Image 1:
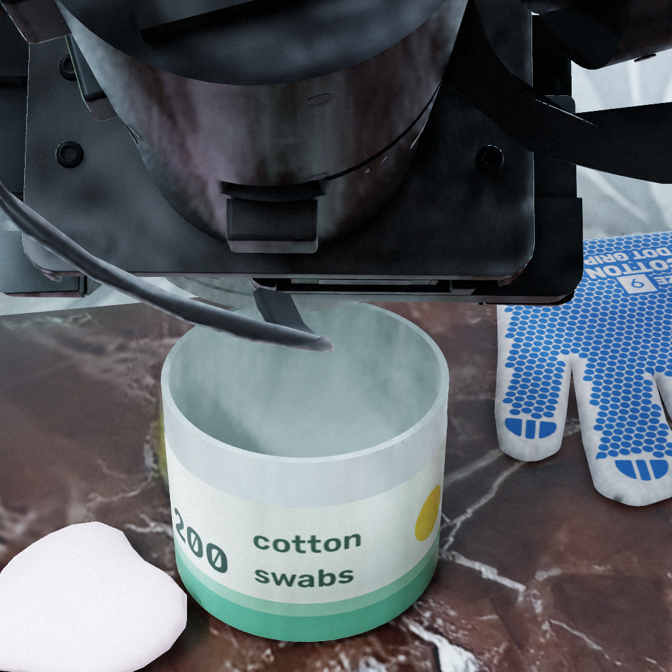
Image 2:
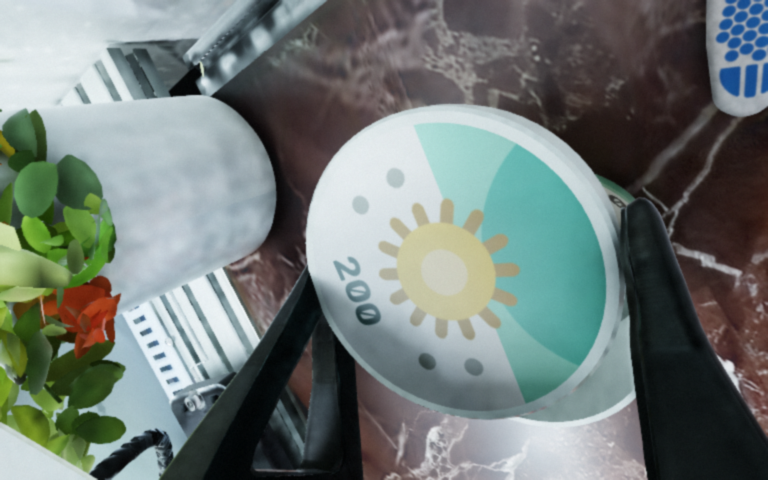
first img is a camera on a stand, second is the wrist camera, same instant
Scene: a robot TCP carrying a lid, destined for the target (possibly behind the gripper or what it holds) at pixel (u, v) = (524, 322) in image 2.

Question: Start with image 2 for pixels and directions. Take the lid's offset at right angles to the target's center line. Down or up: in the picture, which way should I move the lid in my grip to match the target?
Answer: down
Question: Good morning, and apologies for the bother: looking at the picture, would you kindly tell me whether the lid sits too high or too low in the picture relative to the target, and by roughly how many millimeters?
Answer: Too high, by 28.7 mm
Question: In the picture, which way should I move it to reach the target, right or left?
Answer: right
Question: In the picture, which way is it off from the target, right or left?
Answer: left
